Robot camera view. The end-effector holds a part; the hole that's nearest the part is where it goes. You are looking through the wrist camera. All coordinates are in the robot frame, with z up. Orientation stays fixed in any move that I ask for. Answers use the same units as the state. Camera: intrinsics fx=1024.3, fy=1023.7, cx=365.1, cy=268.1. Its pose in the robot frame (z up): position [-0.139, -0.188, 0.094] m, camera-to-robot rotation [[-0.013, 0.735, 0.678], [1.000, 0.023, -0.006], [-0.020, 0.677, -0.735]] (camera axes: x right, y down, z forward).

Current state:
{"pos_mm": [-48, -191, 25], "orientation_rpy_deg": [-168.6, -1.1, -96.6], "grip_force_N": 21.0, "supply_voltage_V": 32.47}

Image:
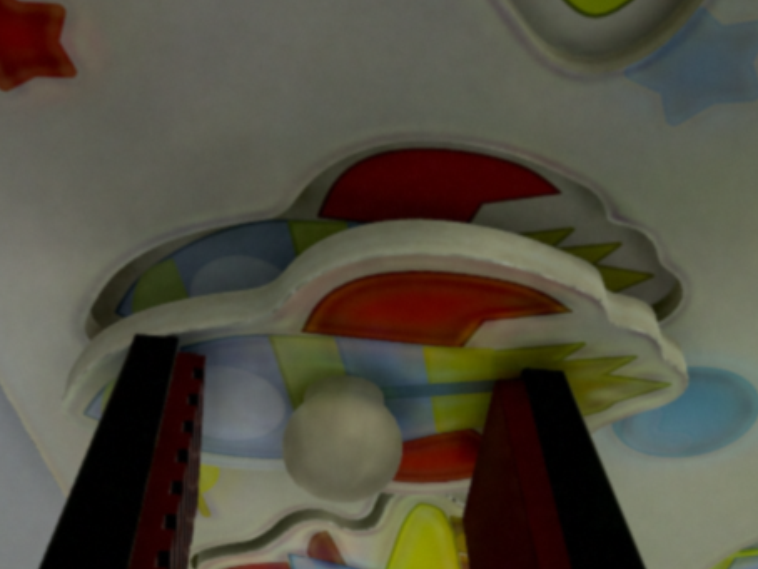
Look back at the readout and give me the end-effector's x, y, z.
[-48, -191, 25]
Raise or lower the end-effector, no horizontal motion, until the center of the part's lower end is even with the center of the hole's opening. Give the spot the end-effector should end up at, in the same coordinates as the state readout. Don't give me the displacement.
[-48, -191, 17]
